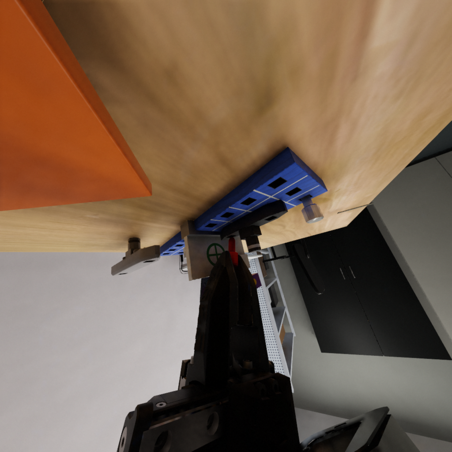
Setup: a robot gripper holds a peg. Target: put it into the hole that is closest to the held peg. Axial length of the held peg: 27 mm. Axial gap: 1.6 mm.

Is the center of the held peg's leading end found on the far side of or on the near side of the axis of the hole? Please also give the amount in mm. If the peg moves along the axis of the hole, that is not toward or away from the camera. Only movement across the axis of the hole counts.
Hard to tell from this view: probably between 14 mm to the near side and 4 mm to the far side. A closer look or another angle would help.
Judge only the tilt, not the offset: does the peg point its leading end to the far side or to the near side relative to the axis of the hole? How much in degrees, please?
Hard to tell from this view: probably between 7 degrees to the near side and 29 degrees to the far side. I'd look again from closer, or from another side.
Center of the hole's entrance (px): (231, 236)
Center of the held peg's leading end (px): (231, 237)
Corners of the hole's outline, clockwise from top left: (225, 237), (231, 235), (236, 235), (231, 237)
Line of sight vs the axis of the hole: 77 degrees
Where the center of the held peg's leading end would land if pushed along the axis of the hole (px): (231, 236)
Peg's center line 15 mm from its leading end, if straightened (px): (235, 253)
